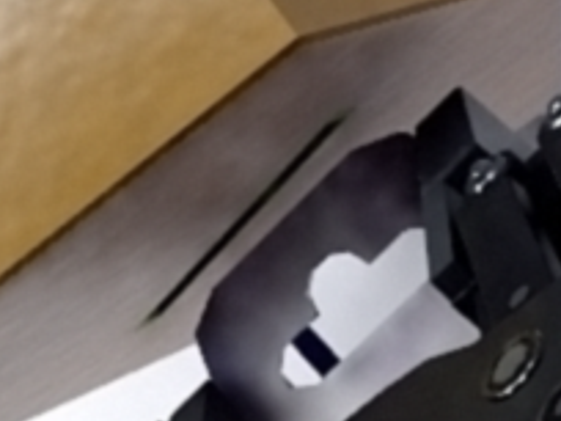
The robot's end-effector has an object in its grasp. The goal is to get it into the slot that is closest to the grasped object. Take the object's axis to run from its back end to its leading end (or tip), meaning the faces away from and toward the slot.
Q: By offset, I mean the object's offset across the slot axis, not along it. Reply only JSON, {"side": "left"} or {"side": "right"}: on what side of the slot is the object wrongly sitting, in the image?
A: {"side": "right"}

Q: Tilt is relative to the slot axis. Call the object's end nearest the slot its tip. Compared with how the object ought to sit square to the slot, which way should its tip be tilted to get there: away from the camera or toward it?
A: Away from the camera

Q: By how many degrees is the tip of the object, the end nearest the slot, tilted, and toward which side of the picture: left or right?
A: 6° to the left

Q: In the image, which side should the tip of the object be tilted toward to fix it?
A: Right

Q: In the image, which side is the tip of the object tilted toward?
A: Left
